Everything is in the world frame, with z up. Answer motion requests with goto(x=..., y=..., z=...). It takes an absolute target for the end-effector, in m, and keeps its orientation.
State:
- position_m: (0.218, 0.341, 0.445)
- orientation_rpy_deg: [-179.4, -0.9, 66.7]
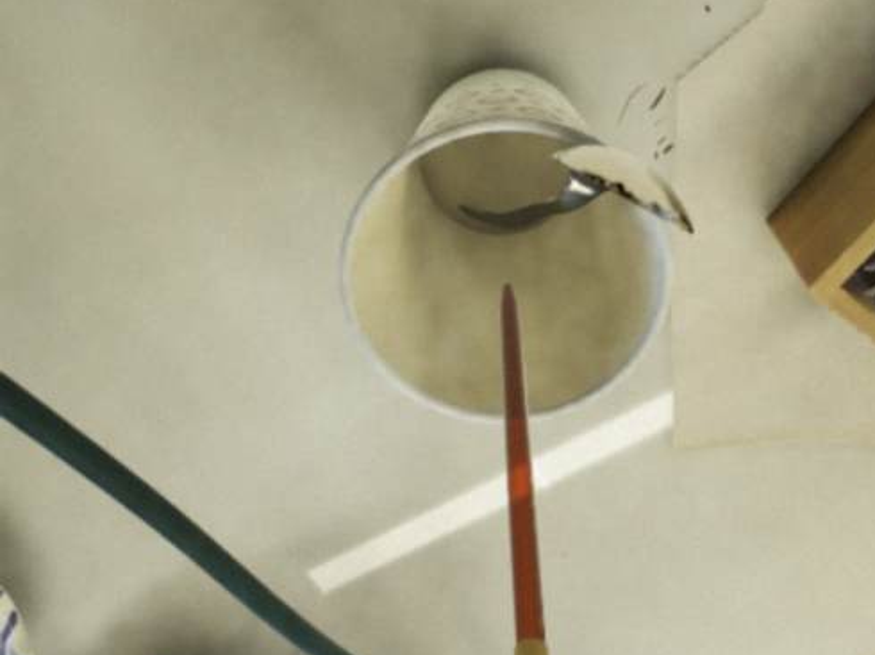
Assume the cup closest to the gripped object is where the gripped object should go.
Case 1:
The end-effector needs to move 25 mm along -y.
goto(x=0.218, y=0.316, z=0.445)
